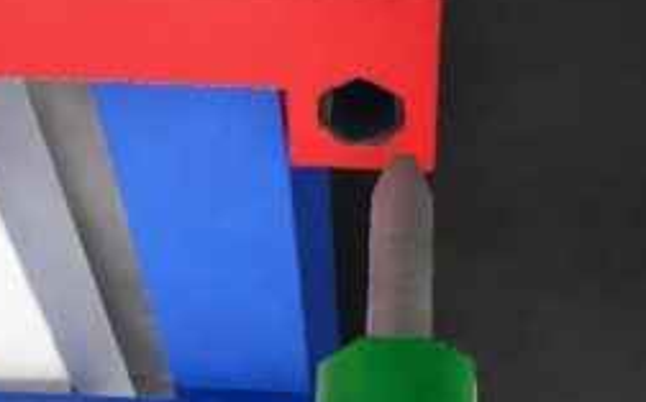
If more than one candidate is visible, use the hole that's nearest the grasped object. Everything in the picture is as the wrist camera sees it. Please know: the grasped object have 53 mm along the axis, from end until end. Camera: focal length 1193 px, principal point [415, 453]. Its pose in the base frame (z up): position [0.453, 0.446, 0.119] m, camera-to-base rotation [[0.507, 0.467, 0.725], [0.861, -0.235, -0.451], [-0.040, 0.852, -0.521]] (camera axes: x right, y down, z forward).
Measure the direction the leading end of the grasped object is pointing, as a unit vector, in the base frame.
[-0.12, 0.04, -0.99]

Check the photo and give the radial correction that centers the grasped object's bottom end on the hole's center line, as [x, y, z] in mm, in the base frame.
[-0.2, -5.6, 0.0]

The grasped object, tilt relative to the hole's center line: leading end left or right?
Left

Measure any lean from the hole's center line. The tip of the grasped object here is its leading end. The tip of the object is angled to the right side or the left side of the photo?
It is angled to the left side.

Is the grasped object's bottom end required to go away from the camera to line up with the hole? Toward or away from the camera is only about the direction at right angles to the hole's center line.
Yes

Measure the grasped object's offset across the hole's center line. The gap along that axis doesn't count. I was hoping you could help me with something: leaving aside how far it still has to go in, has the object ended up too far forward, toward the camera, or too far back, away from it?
forward

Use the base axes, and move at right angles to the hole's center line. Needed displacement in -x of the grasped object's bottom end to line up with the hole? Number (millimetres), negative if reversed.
0

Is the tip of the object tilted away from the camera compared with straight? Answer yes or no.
no
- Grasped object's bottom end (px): [402, 158]
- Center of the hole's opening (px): [361, 115]
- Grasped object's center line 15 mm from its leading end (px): [400, 285]
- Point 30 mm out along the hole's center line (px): [340, 341]
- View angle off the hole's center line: 43.0°
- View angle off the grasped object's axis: 52.0°
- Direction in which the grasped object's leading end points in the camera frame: [0.01, -0.91, 0.41]
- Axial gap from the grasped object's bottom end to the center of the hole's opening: 9 mm
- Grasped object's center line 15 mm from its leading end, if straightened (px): [395, 273]
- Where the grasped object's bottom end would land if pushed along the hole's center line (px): [406, 97]
